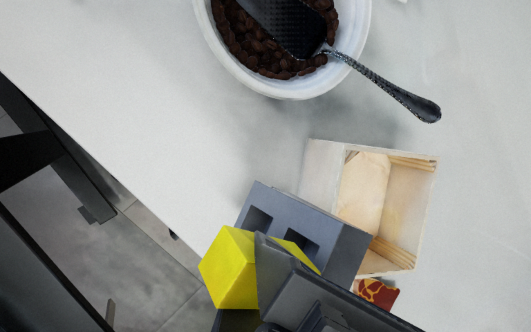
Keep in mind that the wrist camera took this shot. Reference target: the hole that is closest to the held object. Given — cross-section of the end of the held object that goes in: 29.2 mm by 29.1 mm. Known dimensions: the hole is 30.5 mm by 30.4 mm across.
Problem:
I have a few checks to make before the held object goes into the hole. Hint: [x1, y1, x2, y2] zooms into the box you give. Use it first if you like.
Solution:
[200, 132, 400, 332]
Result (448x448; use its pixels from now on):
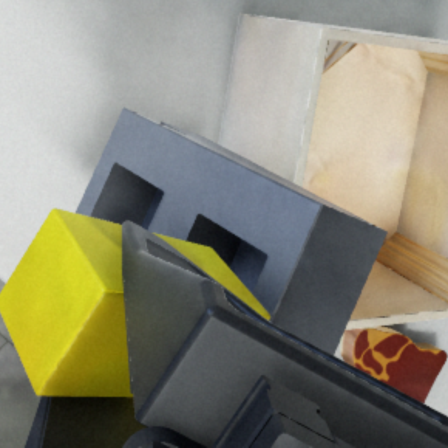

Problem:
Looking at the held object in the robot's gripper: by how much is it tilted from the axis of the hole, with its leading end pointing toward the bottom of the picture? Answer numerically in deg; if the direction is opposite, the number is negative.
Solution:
-1

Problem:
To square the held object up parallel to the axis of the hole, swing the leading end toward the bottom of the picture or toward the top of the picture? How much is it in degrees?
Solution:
1° down

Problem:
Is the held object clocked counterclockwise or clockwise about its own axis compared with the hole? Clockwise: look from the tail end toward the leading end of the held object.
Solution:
Clockwise

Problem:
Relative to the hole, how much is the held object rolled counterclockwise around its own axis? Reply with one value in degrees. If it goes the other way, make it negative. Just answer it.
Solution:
-13

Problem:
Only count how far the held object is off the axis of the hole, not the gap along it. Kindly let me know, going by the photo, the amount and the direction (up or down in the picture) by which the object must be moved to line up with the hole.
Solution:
Up, 11 mm

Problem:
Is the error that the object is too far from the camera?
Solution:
No

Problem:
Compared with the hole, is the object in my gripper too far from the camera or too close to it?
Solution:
It's too close to the camera.

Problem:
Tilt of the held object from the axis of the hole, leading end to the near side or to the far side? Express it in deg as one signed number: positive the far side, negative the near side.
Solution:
-1
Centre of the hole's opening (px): (210, 279)
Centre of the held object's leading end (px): (213, 319)
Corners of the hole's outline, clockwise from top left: (198, 212), (268, 255), (224, 354), (159, 300)
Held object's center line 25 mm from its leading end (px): (152, 311)
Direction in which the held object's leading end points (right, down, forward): [0.70, 0.32, 0.64]
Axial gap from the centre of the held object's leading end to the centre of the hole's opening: 4 mm
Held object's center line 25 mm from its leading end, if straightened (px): (154, 309)
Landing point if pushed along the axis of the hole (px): (222, 321)
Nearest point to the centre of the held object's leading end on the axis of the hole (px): (202, 277)
